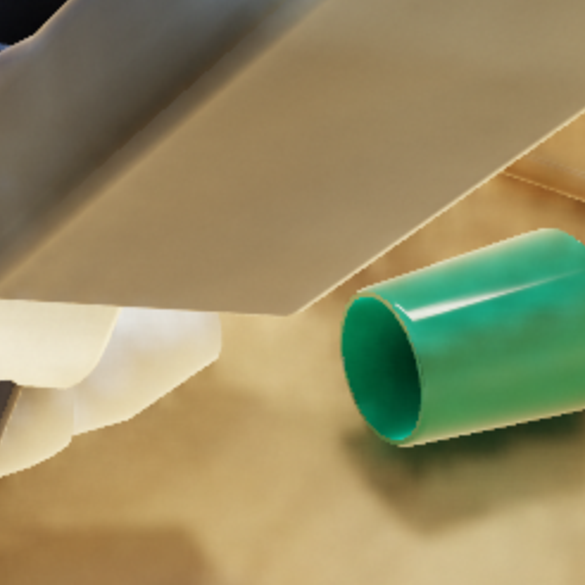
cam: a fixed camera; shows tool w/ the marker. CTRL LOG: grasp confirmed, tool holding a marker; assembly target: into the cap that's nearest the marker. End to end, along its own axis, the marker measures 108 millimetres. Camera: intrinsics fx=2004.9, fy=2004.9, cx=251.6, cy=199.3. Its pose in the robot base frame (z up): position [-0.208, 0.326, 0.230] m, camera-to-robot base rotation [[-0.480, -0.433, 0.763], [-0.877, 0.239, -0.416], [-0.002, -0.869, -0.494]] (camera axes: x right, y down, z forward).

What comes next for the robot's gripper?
Tilt the marker's tail end 2° to the near side, pivoting on its leading end. Move the marker 9.0 mm toward the bottom of the picture and 1.7 mm to the far side. Then push it straight in.
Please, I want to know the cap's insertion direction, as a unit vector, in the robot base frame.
[0.00, -1.00, -0.05]
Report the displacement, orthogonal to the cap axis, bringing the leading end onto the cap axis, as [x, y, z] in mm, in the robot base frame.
[-3.9, 0.4, -8.2]
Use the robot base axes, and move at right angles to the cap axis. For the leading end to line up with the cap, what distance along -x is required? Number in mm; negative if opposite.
3.9
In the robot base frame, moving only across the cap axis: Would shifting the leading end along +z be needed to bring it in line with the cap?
No
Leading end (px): [203, 318]
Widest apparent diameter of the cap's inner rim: 148 px
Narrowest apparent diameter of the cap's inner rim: 70 px
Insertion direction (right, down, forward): [0.88, -0.20, 0.44]
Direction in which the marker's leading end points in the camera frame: [0.89, -0.22, 0.40]
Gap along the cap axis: 18.1 mm
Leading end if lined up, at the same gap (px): [219, 412]
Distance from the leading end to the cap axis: 9.1 mm
